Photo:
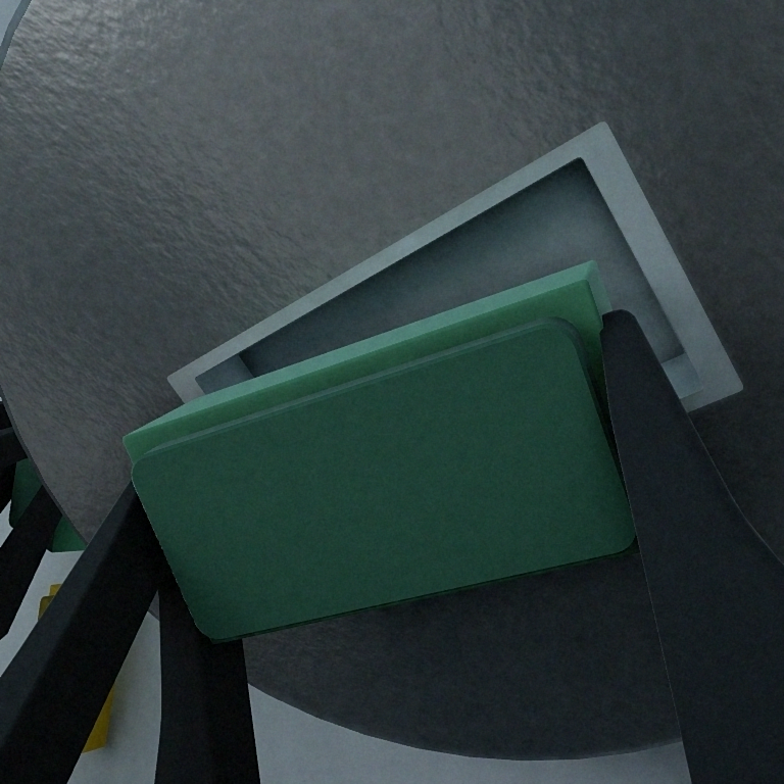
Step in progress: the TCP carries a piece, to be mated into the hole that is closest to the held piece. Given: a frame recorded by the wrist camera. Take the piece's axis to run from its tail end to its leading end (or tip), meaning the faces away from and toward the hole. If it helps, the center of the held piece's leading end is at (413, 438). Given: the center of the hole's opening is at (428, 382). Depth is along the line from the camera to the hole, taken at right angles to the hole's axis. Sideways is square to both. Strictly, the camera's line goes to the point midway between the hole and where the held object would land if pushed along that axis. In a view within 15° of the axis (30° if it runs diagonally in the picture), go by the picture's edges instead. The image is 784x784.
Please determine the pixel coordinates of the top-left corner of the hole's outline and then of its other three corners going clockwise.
(193, 378), (581, 155), (705, 388), (317, 549)

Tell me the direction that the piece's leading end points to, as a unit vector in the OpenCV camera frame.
[0.28, -0.26, 0.92]

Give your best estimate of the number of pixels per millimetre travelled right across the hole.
6.8

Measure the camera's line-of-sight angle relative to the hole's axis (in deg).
27°

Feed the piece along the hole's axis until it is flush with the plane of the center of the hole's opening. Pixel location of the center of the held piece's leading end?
(422, 418)

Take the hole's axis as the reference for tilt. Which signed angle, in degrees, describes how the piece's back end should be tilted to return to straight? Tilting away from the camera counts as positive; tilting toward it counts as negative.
+8°

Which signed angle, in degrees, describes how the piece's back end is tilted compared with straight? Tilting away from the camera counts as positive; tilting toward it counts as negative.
-8°

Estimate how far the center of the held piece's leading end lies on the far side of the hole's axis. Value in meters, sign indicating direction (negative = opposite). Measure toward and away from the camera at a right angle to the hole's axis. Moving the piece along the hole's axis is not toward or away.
0.0059

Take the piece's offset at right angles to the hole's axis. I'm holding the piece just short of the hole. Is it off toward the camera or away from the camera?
It's off away from the camera.

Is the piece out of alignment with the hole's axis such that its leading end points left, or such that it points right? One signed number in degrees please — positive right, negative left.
6

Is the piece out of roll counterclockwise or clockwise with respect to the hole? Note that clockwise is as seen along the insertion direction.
clockwise

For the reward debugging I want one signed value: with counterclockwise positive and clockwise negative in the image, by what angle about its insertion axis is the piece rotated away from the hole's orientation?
-9°
